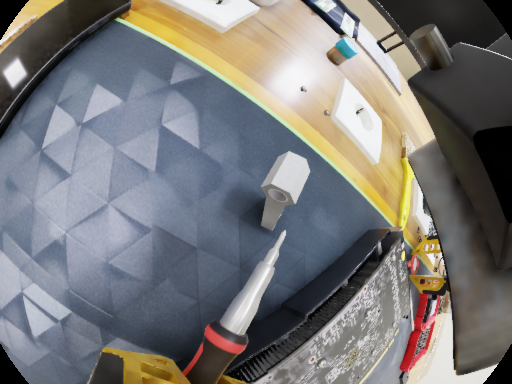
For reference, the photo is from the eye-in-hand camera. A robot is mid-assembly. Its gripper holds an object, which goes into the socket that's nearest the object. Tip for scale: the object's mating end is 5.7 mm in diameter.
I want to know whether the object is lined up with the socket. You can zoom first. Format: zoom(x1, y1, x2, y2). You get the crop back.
zoom(210, 180, 350, 320)
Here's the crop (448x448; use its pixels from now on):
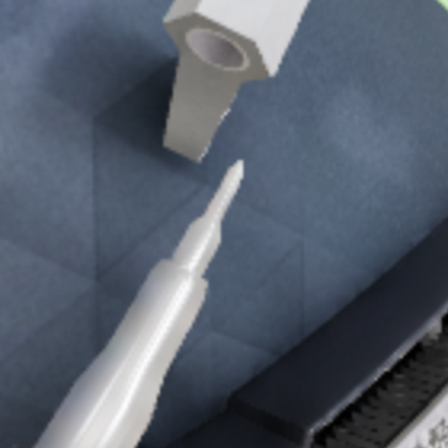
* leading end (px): [241, 160]
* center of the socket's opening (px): [216, 50]
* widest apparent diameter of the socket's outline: 61 px
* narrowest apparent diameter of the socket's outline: 27 px
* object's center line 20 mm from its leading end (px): [164, 308]
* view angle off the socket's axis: 64°
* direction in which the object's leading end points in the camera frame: [0.47, -0.78, 0.41]
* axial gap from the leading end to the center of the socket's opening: 13.1 mm
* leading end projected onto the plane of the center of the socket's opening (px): [283, 72]
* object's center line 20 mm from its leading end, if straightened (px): [166, 309]
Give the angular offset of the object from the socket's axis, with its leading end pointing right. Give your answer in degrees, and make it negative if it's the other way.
+1
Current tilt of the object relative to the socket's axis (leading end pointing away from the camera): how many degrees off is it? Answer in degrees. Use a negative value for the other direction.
0
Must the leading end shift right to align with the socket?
no
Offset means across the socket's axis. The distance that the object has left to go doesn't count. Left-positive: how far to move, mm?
9.1 mm
